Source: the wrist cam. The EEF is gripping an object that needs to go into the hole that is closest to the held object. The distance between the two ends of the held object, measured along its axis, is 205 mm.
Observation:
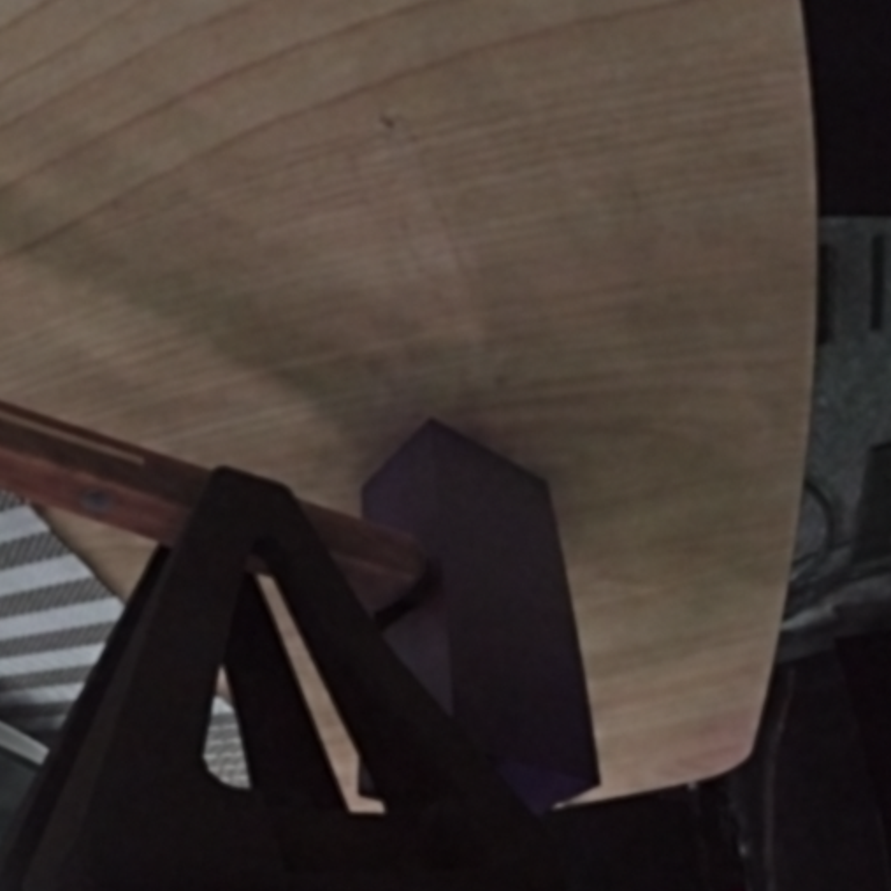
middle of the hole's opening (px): (398, 596)
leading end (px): (407, 577)
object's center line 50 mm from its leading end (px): (172, 501)
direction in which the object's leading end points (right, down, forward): [0.87, 0.31, 0.39]
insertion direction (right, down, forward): [0.86, 0.39, 0.32]
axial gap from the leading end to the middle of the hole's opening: 1.8 mm
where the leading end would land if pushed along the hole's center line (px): (414, 580)
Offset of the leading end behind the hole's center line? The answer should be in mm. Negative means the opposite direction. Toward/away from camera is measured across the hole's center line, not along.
-3.4
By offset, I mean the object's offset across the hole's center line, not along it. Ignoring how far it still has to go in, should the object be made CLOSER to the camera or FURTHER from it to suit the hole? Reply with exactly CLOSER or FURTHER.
FURTHER
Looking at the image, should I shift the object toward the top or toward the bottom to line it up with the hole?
Shift it toward the bottom of the image.
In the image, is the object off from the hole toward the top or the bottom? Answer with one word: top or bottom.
top
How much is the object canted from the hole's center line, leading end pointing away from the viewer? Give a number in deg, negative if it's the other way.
+4
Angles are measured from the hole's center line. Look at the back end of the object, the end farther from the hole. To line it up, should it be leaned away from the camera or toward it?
Away
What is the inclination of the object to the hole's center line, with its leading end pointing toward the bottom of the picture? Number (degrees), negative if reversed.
-5
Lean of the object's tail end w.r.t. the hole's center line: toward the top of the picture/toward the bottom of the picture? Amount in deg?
down, 5°
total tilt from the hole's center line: 6°
